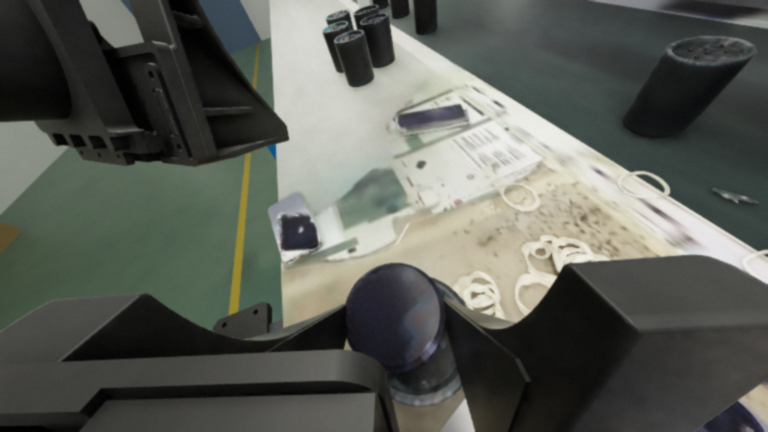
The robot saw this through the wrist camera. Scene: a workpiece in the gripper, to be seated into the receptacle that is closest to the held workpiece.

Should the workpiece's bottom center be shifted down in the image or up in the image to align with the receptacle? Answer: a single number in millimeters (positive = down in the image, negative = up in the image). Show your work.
Bottom at (395, 315), receptacle at (413, 330)
Gap along the axis ≈ 8.6 mm
Pushed straight in, it lands at (398, 318)
Its miss has a component of 12.4 px up in the image
Scale that way ≈ 1.74 px/mm
Offset = 12.4 / 1.74 = 7.1 mm
Answer: +7.1
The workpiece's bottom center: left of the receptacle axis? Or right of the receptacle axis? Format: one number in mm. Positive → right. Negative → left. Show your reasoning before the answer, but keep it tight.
Bottom at (395, 315), receptacle at (413, 330)
Gap along the axis ≈ 8.6 mm
Pushed straight in, it lands at (398, 318)
Its miss has a component of 14.6 px left
Scale that way ≈ 1.6 px/mm
Offset = 14.6 / 1.6 = 9.1 mm
Answer: -9.1
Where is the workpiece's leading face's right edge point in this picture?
(445, 312)
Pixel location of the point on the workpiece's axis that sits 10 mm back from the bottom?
(392, 311)
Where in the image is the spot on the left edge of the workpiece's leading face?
(349, 318)
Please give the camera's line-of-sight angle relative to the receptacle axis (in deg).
12°
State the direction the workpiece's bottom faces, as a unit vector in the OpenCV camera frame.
[0.23, 0.57, 0.79]
